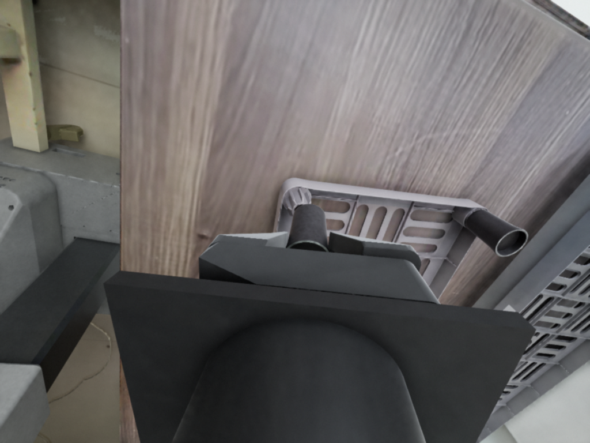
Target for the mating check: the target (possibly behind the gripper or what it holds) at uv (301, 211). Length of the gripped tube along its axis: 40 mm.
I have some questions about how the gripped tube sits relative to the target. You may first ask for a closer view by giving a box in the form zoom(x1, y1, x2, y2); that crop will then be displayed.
zoom(260, 170, 360, 270)
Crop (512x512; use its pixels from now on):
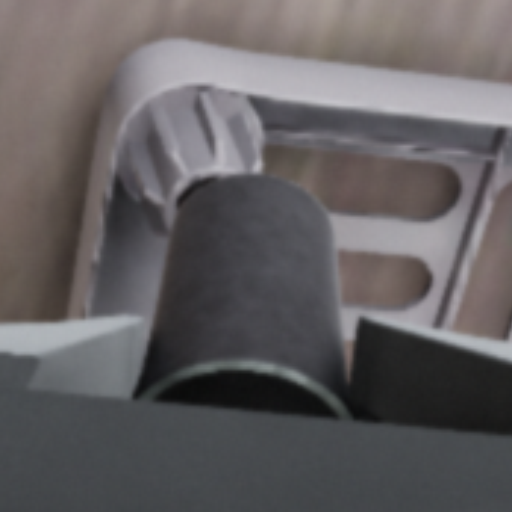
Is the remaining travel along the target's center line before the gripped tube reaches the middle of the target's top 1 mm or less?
No
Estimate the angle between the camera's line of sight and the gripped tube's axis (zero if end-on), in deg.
38°
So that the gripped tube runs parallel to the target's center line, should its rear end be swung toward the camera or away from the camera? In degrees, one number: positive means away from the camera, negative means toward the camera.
-4
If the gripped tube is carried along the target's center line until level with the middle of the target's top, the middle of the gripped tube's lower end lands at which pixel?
(238, 197)
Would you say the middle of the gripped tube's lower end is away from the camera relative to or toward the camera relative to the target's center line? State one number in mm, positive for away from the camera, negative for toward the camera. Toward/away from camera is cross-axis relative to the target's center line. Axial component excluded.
-0.9
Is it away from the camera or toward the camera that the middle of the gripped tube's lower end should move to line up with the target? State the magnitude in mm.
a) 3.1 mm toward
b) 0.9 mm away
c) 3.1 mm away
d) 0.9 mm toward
b
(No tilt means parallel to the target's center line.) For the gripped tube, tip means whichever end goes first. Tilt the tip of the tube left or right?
Left
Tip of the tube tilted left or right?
Right
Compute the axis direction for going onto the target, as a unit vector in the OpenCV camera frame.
[-0.14, -0.51, 0.85]
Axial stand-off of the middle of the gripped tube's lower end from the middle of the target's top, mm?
10.9 mm
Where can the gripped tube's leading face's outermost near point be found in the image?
(228, 169)
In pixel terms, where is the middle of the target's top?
(213, 213)
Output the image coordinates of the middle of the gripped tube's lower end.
(253, 234)
